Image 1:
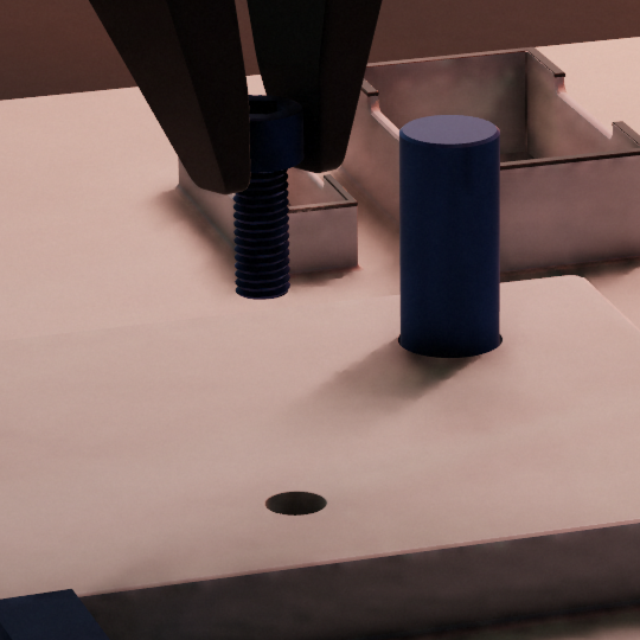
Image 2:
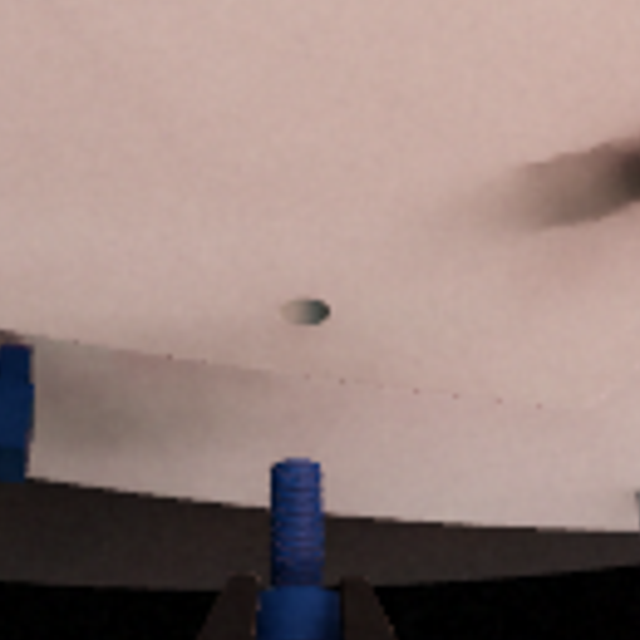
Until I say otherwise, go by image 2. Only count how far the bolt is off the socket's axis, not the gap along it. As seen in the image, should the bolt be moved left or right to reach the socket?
Right
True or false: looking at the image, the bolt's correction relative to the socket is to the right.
True
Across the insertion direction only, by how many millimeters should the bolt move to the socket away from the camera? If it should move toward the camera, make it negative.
+5.5 mm
